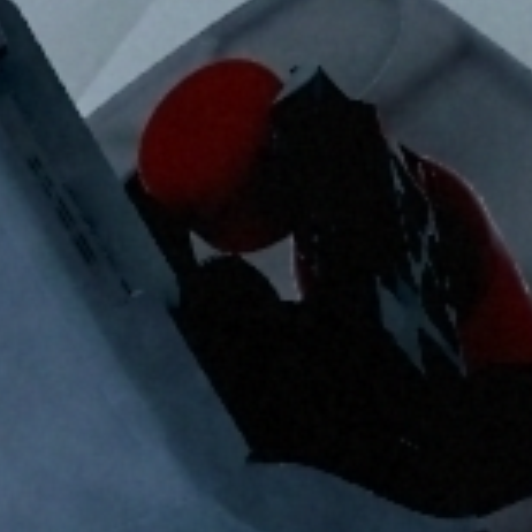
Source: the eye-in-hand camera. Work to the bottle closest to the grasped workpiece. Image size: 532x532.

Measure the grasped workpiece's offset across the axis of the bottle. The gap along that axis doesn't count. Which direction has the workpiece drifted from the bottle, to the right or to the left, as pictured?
It has drifted to the left.

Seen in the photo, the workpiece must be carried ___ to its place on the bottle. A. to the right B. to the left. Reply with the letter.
A

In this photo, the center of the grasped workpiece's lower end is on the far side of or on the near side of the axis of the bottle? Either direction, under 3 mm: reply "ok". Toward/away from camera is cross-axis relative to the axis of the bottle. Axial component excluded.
near side

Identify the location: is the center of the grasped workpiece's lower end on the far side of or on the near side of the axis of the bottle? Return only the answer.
near side

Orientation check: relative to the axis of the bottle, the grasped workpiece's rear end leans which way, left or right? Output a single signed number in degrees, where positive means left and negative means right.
7

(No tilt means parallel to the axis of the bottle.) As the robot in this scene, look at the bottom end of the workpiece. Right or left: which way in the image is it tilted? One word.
right

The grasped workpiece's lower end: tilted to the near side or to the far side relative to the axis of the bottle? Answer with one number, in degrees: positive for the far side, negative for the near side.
2
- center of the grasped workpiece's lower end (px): [263, 182]
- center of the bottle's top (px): [322, 144]
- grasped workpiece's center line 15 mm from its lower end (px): [217, 139]
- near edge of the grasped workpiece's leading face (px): [295, 232]
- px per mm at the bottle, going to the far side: 3.5
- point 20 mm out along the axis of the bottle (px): [276, 74]
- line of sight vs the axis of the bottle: 49°
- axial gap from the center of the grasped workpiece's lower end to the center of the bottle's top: 4.1 mm
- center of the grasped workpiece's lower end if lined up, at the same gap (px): [313, 130]
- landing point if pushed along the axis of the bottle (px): [272, 195]
